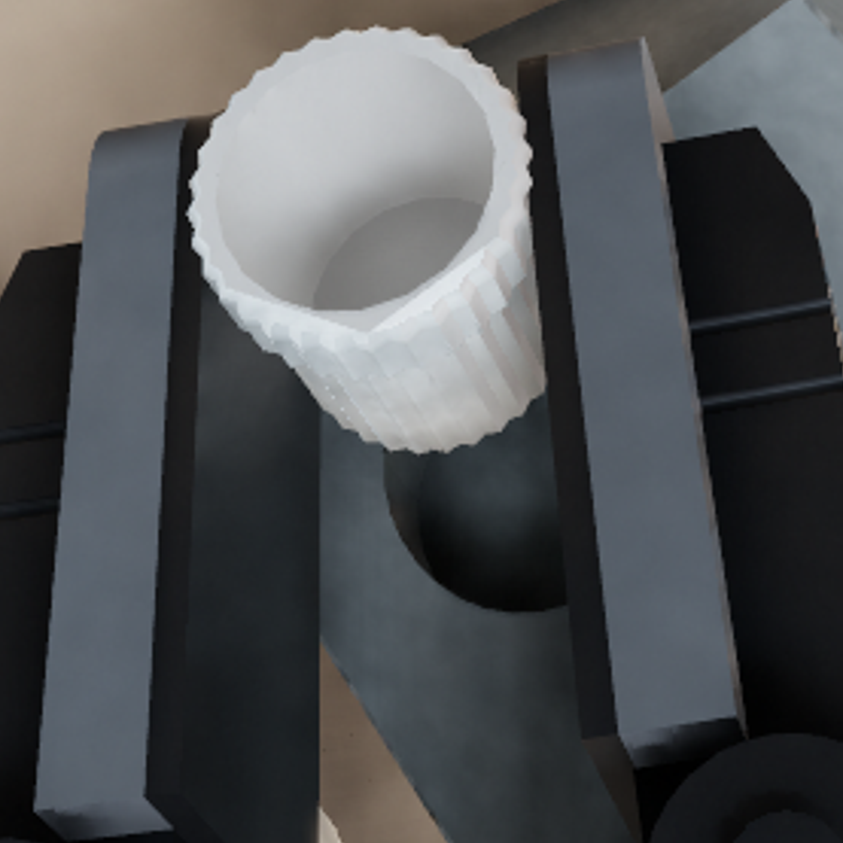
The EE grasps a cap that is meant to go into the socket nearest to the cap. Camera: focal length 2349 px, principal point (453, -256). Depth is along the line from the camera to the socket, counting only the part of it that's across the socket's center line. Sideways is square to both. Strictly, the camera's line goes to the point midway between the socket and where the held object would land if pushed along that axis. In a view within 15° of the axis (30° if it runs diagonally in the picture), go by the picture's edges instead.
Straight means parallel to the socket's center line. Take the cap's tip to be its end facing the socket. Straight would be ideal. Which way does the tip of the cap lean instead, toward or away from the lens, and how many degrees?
Toward the lens, 7°

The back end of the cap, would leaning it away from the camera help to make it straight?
No

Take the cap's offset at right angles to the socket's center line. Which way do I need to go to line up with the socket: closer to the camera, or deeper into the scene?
Closer to the camera.
